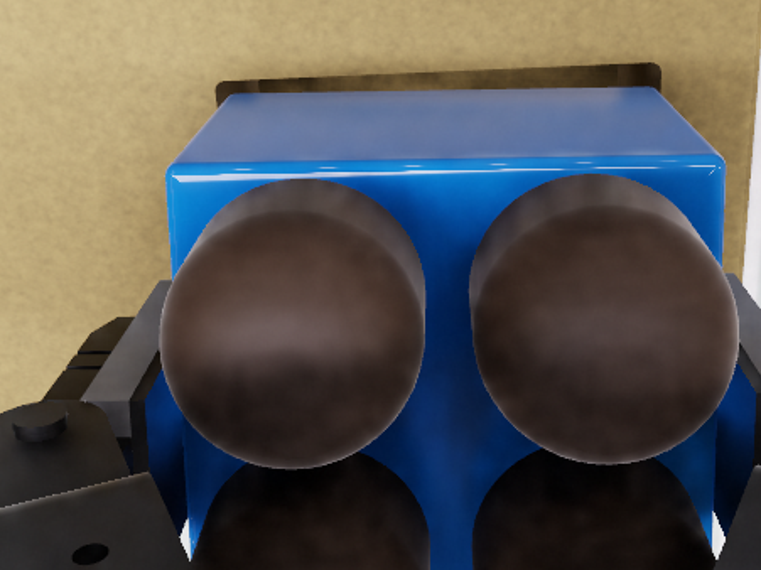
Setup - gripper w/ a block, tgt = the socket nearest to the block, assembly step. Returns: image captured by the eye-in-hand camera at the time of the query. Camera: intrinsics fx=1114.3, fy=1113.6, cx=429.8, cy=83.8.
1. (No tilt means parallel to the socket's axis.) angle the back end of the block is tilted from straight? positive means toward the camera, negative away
+12°

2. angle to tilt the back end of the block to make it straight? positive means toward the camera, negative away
-12°

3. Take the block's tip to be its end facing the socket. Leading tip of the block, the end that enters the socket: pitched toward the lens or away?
Away

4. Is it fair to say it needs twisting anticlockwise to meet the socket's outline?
Yes

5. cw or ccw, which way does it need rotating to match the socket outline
ccw

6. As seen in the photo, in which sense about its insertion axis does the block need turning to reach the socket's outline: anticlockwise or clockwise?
anticlockwise
